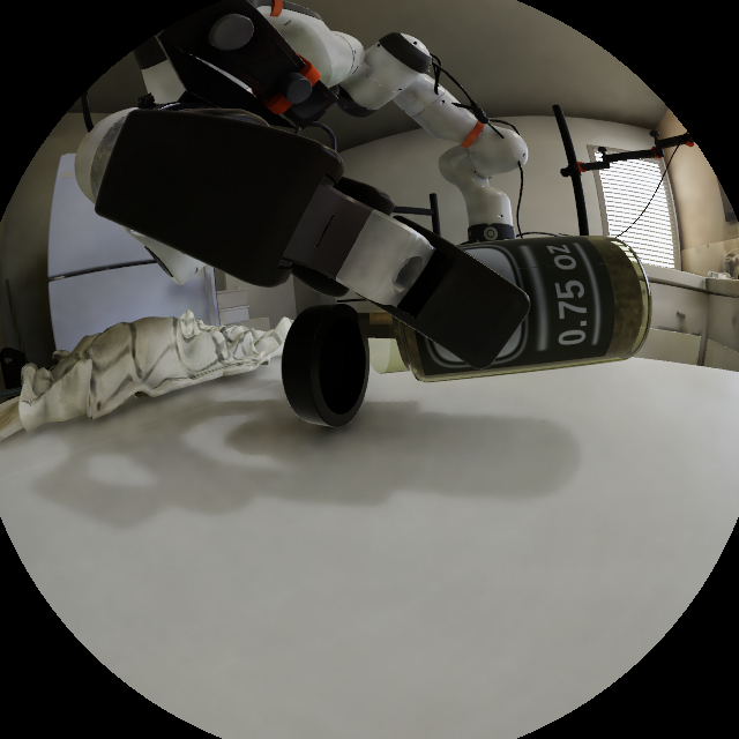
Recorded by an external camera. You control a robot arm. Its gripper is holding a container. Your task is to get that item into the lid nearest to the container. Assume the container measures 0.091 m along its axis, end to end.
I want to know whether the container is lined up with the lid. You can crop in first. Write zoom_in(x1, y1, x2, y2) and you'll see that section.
zoom_in(170, 160, 630, 620)
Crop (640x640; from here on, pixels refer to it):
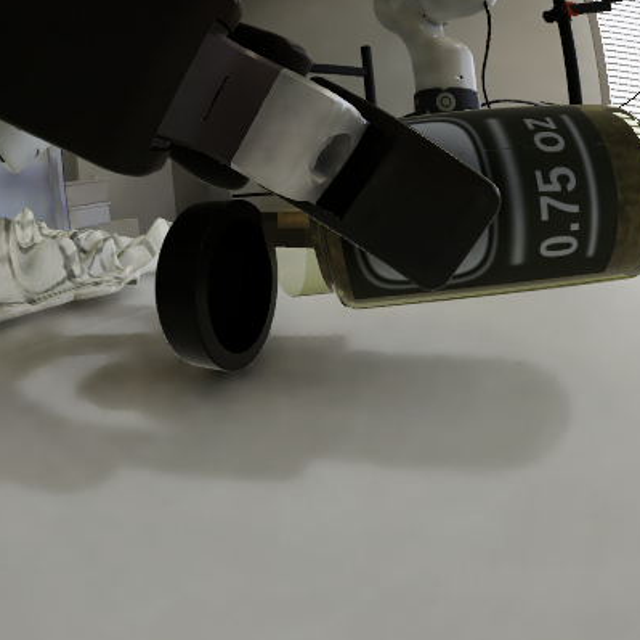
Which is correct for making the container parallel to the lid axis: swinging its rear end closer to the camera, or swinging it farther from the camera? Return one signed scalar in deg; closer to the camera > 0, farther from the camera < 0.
4
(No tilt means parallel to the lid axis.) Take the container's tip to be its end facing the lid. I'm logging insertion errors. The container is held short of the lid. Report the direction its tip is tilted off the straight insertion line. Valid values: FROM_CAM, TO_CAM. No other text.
TO_CAM
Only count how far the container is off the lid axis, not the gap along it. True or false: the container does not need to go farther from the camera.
True
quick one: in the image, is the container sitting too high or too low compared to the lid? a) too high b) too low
a
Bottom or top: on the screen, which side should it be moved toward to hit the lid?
bottom
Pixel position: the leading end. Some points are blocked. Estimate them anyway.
(286, 228)
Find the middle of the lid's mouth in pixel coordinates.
(244, 285)
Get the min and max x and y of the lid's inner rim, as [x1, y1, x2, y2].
[207, 218, 272, 353]
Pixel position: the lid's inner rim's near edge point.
(206, 290)
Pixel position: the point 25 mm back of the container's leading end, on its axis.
(386, 213)
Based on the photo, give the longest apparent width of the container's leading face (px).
137
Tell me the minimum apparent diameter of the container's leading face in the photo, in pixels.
40
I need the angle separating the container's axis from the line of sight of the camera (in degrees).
73
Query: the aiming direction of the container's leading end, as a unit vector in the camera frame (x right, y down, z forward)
[-0.94, 0.10, 0.33]
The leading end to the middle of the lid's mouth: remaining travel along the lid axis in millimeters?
10.4 mm
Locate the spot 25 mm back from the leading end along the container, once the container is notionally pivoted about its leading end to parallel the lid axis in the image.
(386, 229)
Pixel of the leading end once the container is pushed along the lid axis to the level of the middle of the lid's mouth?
(249, 229)
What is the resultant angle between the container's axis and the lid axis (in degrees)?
10
